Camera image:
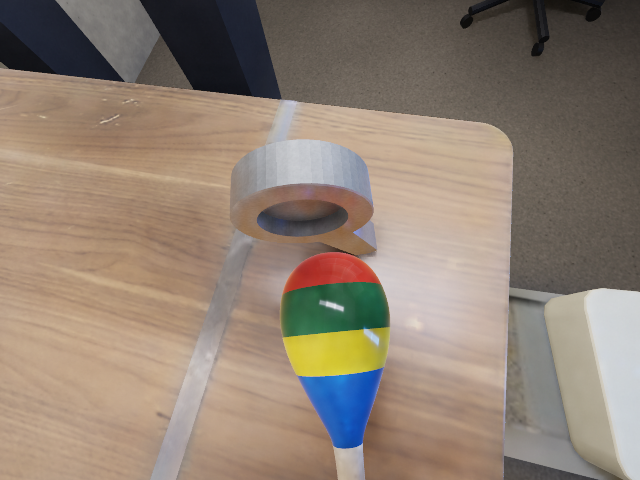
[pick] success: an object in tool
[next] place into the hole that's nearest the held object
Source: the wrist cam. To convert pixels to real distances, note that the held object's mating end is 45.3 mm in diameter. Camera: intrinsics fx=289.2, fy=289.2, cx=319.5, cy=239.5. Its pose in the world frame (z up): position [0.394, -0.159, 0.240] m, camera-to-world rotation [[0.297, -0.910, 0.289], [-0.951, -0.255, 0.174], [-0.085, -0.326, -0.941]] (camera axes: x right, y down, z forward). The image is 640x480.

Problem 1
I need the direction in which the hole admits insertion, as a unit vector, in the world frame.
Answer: [0.93, 0.37, 0.00]

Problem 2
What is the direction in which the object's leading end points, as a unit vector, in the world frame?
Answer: [0.92, 0.38, 0.02]

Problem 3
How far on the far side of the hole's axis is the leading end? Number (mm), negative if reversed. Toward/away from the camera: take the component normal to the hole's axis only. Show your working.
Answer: Leading end at (328, 255), hole at (303, 220)
Gap along the axis ≈ 20.2 mm
Pushed straight in, it lands at (325, 222)
Its miss has a component of 2.8 px farther from the camera
Scale that way ≈ 0.69 px/mm
Offset = 2.8 / 0.69 = 4.1 mm
So: 4.1

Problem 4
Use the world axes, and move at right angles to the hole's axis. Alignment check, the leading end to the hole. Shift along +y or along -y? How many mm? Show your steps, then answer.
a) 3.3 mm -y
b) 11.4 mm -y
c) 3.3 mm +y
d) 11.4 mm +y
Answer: Move right ≈ -12.6 mm, along [0.37, -0.93, -0.08]
Move farther from the camera ≈ -4.1 mm, along [-0.03, 0.07, -1.00]
y: -12.6 × -0.93 + -4.1 × 0.07 = 11.4 mm
So: d

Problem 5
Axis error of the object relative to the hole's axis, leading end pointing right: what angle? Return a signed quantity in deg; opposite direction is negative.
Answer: -1

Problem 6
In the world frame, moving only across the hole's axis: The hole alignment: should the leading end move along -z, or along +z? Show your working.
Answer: Move right ≈ -12.6 mm, along [0.37, -0.93, -0.08]
Move farther from the camera ≈ -4.1 mm, along [-0.03, 0.07, -1.00]
z: -12.6 × -0.08 + -4.1 × -1.0 = 5.1 mm
So: +z

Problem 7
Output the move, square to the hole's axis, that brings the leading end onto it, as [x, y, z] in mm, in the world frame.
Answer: [-4.5, 11.4, 5.1]
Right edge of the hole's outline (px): (348, 217)
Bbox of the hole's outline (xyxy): [256, 199, 348, 236]
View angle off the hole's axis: 67°
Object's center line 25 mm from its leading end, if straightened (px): (331, 300)
